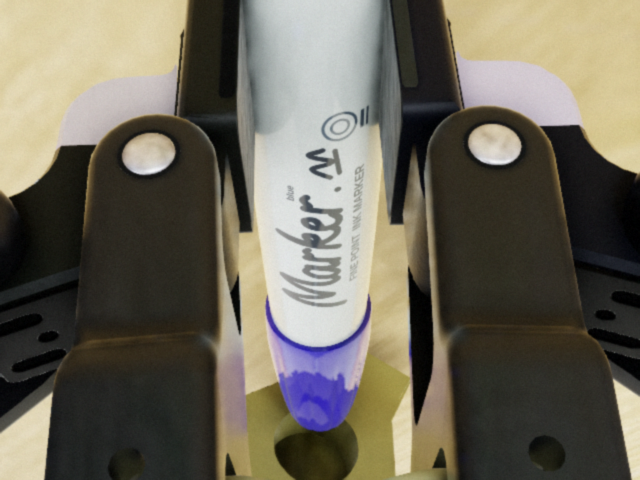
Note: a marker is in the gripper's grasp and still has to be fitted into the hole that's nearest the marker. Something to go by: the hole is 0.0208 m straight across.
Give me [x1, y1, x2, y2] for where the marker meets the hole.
[70, 100, 450, 480]
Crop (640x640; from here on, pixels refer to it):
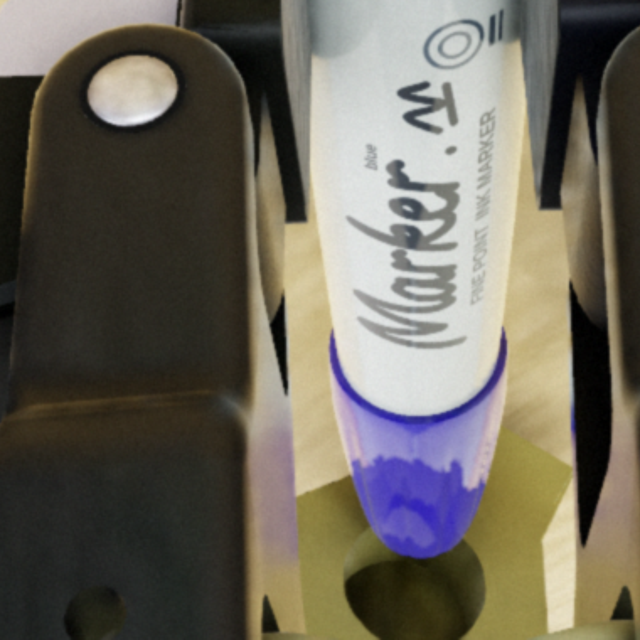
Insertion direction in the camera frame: [-0.17, 0.66, 0.73]
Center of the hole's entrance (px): [414, 580]
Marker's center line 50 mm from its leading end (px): [417, 317]

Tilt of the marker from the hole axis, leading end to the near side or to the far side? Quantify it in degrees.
Far side, 8°
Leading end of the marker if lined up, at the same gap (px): [421, 563]

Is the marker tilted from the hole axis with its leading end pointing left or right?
Right

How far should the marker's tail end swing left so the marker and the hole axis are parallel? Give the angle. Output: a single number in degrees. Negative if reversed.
-8
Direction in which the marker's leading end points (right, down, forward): [0.01, 0.60, 0.80]
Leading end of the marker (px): [420, 509]
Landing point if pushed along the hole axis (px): [414, 527]

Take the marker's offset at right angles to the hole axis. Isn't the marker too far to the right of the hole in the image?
No

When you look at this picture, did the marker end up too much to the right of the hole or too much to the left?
left

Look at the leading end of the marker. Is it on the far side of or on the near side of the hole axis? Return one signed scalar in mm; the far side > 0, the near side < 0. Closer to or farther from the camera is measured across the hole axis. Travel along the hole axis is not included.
8.1
